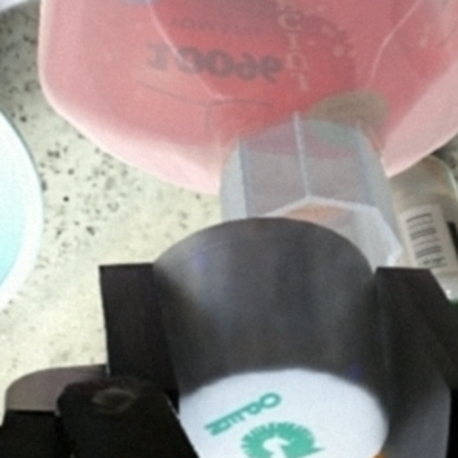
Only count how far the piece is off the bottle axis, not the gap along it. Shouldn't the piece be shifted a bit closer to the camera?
No
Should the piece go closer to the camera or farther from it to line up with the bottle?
Farther
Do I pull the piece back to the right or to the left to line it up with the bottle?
right
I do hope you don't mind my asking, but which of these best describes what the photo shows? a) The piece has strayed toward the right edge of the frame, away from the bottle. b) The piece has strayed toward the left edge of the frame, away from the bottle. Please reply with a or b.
b
